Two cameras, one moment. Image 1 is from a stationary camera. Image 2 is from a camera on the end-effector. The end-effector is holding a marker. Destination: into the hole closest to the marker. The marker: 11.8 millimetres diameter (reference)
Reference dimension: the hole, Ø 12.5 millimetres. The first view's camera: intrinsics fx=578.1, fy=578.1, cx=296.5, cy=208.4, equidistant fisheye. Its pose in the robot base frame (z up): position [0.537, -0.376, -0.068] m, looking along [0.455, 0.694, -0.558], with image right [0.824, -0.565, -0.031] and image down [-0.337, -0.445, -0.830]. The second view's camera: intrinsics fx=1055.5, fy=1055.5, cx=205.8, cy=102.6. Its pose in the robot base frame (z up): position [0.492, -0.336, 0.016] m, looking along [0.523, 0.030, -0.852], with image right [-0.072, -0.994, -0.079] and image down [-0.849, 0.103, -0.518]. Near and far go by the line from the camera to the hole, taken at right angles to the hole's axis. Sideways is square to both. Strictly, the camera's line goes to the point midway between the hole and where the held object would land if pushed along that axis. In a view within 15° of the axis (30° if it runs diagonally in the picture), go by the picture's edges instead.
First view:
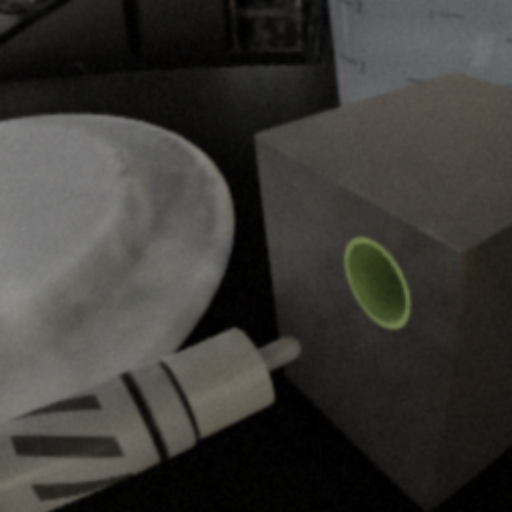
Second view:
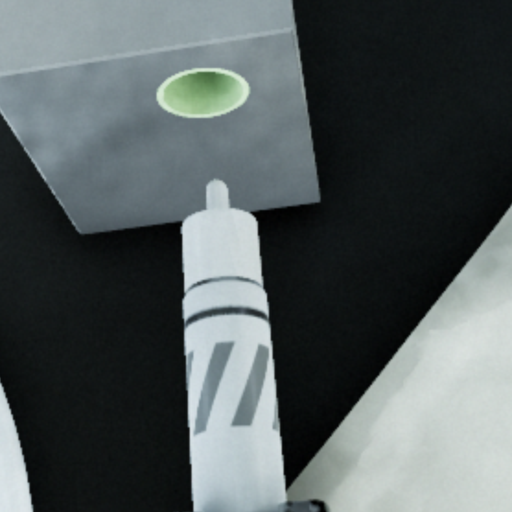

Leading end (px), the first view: [298, 343]
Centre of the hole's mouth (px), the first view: [375, 283]
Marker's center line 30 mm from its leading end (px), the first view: [89, 440]
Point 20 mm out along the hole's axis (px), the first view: [255, 345]
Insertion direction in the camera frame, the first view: [0.82, -0.34, 0.45]
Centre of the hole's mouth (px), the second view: [203, 93]
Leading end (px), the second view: [216, 181]
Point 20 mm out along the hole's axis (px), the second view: [212, 210]
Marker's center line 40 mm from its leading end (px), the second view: [236, 452]
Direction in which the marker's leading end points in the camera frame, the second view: [-0.06, -0.84, 0.54]
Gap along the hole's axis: 13.9 mm
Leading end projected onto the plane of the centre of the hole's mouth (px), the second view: [209, 102]
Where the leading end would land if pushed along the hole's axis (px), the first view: [378, 301]
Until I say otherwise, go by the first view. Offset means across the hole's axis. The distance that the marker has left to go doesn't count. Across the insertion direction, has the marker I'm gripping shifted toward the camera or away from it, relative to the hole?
It has shifted away from the camera.
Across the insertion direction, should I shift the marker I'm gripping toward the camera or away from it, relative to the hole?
I should shift it toward the camera.
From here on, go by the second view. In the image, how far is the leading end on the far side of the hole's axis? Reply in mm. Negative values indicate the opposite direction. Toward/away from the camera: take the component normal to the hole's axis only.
2.8
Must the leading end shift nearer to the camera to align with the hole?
Yes
